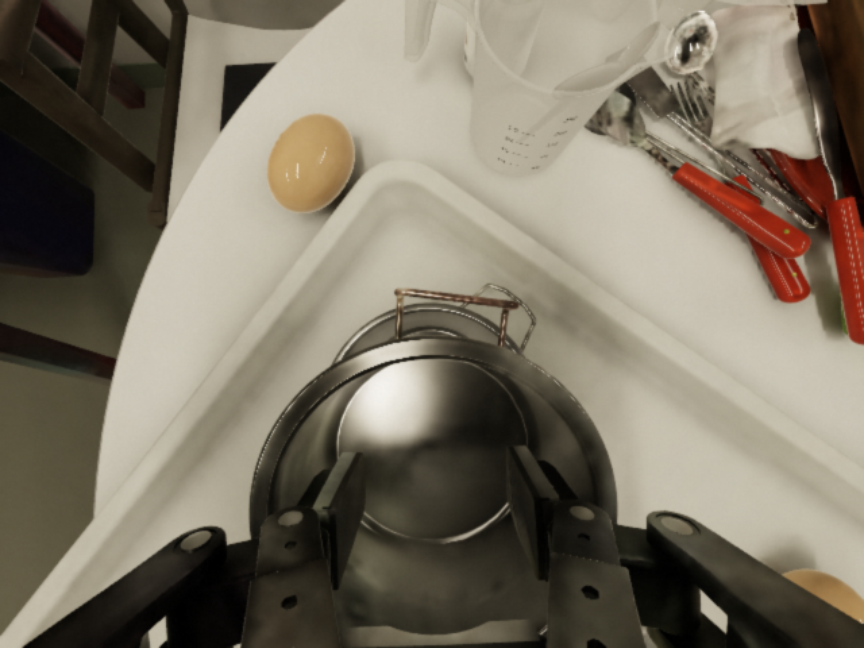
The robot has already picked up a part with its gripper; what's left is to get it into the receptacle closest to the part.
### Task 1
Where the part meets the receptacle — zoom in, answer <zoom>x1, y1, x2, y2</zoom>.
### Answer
<zoom>150, 148, 650, 648</zoom>
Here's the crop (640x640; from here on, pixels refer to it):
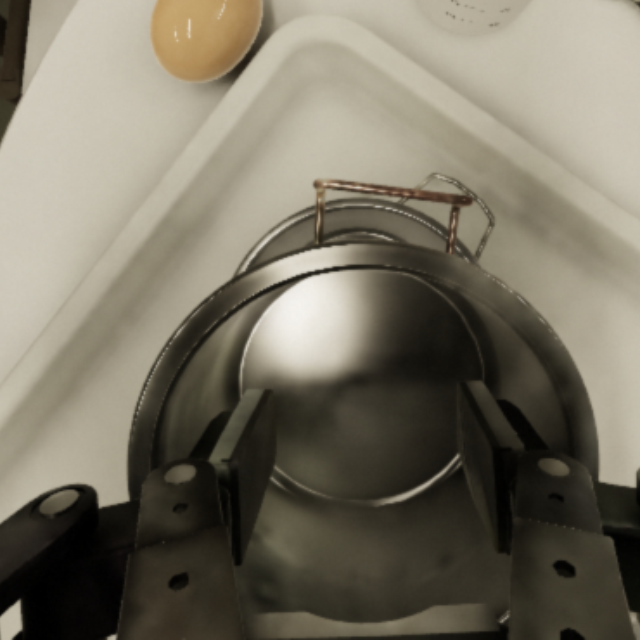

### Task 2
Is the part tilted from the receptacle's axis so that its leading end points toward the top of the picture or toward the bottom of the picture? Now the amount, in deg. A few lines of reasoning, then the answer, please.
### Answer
Leading end at (361, 384)
30 mm back along its center line: (363, 437)
If it were straight, that would be at (363, 414)
The difference has a component of 23.5 px toward the bottom of the picture
At about 4.22 px/mm, that's 23.5 / 4.22 = 5.6 mm
Its rear end leans asin(5.6 / 30) = 11° that way, so its leading end points toward the top of the picture
So: 11 degrees up

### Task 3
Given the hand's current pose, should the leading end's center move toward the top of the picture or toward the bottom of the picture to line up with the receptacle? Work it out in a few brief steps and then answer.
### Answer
Leading end at (361, 384), receptacle at (360, 339)
Gap along the axis ≈ 9.3 mm
Pushed straight in, it lands at (361, 377)
Its miss has a component of 38.8 px toward the bottom of the picture
Scale that way ≈ 3.06 px/mm
Offset = 38.8 / 3.06 = 12.7 mm
So: up
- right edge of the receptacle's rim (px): (493, 338)
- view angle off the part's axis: 24 degrees
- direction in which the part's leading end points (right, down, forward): [-0.01, -0.08, 1.00]
